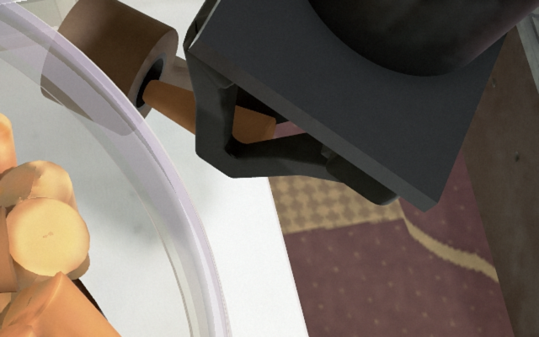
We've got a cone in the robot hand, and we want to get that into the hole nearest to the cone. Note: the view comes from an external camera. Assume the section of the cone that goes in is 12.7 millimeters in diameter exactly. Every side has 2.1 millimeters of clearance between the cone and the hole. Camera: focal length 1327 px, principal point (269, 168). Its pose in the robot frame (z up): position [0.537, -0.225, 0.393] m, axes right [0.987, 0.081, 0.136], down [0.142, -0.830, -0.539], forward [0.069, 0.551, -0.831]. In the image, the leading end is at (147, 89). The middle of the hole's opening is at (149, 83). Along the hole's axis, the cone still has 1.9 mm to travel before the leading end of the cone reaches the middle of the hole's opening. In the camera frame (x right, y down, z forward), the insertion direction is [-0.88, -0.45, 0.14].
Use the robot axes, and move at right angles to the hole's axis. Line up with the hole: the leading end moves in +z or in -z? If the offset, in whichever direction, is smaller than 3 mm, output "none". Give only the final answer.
-z

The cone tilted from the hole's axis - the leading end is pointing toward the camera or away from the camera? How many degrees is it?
Away, 1 degree

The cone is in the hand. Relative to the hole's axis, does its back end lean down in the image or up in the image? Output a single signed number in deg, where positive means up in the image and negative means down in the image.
1

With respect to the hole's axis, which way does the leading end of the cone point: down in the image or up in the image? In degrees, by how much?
Down, 1 degree

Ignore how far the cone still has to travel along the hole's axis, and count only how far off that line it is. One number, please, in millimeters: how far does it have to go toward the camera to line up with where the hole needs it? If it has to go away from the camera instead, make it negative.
-7.0 mm

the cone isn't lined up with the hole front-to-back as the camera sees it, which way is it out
forward, toward the camera

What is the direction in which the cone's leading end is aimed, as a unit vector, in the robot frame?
[-0.93, 0.37, -0.03]

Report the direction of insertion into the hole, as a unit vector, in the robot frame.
[-0.93, 0.38, 0.00]
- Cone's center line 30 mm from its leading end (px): (234, 131)
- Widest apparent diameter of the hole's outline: 55 px
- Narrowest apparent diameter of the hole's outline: 14 px
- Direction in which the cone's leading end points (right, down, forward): [-0.89, -0.42, 0.17]
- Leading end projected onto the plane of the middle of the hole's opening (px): (141, 86)
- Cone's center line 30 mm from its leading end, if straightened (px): (234, 133)
